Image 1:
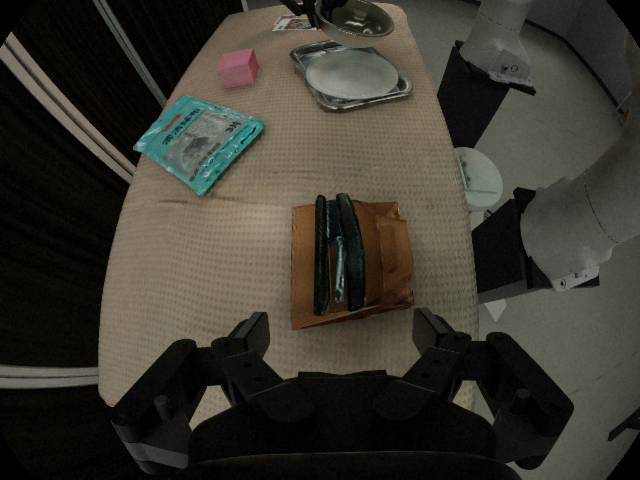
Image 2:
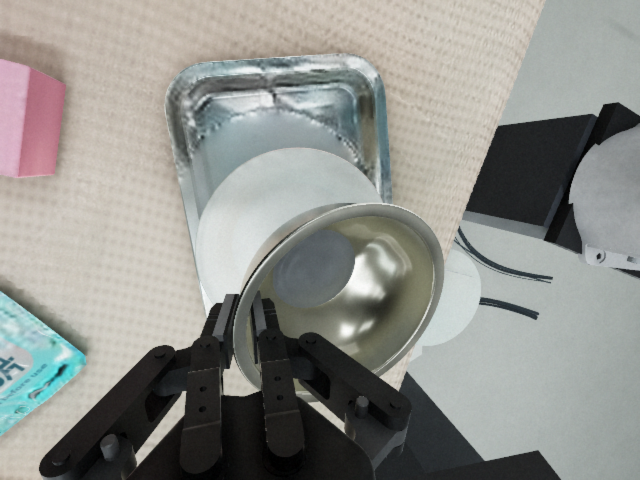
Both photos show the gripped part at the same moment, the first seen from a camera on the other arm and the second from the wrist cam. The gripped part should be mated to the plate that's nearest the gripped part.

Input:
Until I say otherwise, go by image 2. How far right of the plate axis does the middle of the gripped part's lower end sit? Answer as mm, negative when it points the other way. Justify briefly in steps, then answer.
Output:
Leading end at [315, 269], plate at [300, 250]
Gap along the axis ≈ 81.3 mm
Pushed straight in, it lands at [293, 244]
Its miss has a component of 6.9 px left
Scale that way ≈ 1.07 px/mm
Offset = 6.9 / 1.07 = 6.4 mm
=> -6.4
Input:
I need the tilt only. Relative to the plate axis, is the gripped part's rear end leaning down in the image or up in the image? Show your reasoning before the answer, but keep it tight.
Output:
Leading end at [315, 269]
50 mm back along its center line: [347, 311]
If it were straight, that would be at [336, 295]
The difference has a component of 18.8 px down in the image
At about 1.62 px/mm, that's 18.8 / 1.62 = 11.6 mm
Its rear end leans asin(11.6 / 50) = 13° that way, so its leading end points up in the image
=> down
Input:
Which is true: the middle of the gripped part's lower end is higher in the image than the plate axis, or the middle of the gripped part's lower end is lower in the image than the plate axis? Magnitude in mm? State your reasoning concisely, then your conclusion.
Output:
Leading end at [315, 269], plate at [300, 250]
Gap along the axis ≈ 81.3 mm
Pushed straight in, it lands at [293, 244]
Its miss has a component of 7.0 px up in the image
Scale that way ≈ 1.05 px/mm
Offset = 7.0 / 1.05 = 6.7 mm
=> higher, 6.7 mm
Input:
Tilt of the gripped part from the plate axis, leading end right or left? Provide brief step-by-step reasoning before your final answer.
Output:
Leading end at [315, 269]
50 mm back along its center line: [347, 311]
If it were straight, that would be at [336, 295]
The difference has a component of 13.2 px right
At about 1.65 px/mm, that's 13.2 / 1.65 = 8.0 mm
Its rear end leans asin(8.0 / 50) = 9° that way, so its leading end points left
=> left
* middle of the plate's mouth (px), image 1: [352, 71]
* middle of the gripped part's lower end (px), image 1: [348, 35]
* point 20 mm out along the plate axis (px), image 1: [352, 63]
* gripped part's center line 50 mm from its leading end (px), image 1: [355, 15]
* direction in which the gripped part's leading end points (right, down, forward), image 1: [-0.15, 0.14, 0.98]
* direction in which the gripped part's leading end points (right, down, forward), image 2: [-0.40, -0.42, 0.81]
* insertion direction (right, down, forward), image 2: [-0.26, -0.21, 0.94]
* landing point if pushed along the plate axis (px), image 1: [348, 70]
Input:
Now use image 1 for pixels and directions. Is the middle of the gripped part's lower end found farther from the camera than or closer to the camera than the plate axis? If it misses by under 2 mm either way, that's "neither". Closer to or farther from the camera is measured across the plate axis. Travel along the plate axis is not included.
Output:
farther
